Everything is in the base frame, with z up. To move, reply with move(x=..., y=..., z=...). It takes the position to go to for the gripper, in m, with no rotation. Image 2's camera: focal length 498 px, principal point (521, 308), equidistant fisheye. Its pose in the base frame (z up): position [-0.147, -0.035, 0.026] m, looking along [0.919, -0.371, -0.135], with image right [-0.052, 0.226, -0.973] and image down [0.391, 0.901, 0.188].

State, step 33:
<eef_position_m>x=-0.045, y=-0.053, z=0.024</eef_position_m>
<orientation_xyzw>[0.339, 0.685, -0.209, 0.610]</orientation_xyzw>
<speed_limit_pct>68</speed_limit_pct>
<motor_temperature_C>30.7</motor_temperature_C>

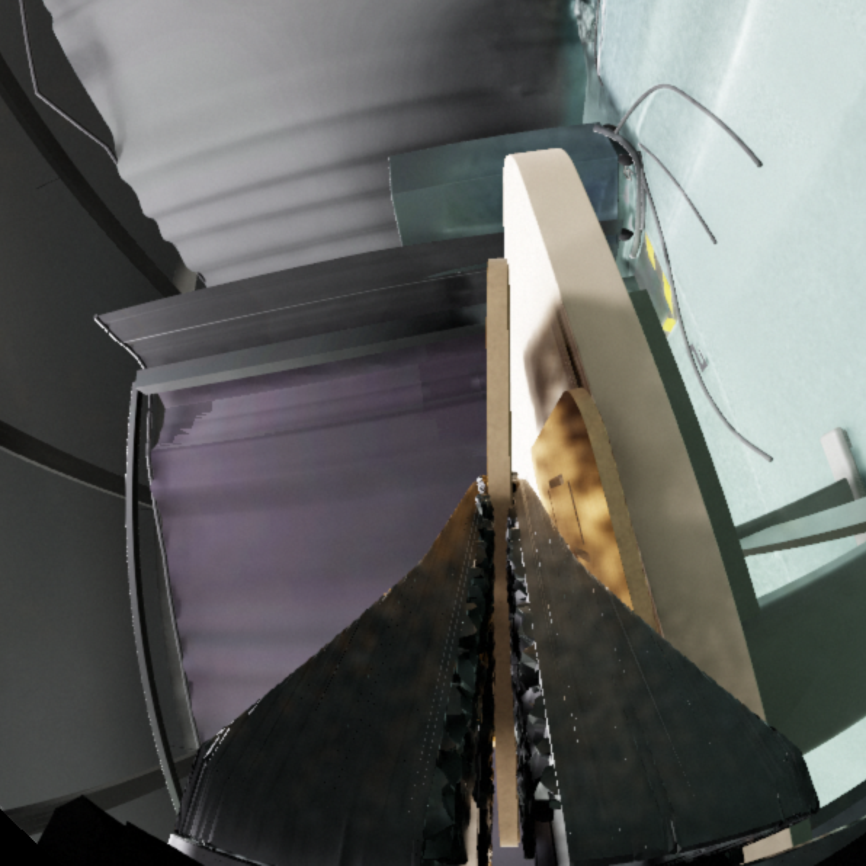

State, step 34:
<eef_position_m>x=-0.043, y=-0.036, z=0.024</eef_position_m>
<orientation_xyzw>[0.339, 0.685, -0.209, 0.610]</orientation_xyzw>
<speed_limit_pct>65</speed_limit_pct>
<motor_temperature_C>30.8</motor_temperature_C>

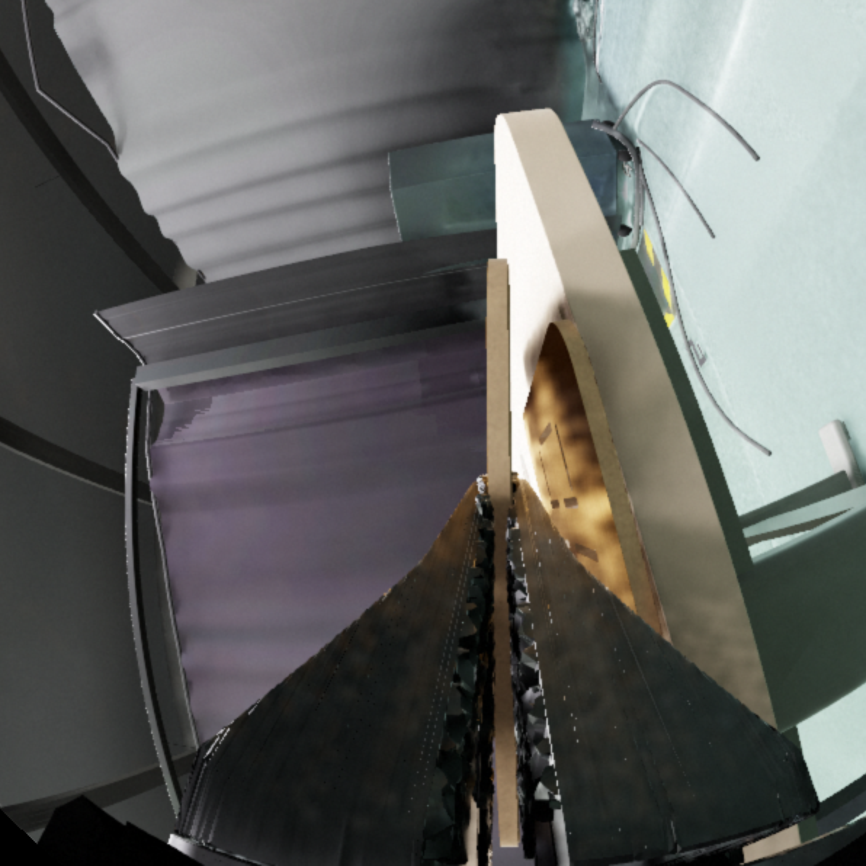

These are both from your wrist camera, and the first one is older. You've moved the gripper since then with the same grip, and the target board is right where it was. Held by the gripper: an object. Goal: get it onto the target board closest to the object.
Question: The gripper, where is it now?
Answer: x=-0.043, y=-0.036, z=0.024
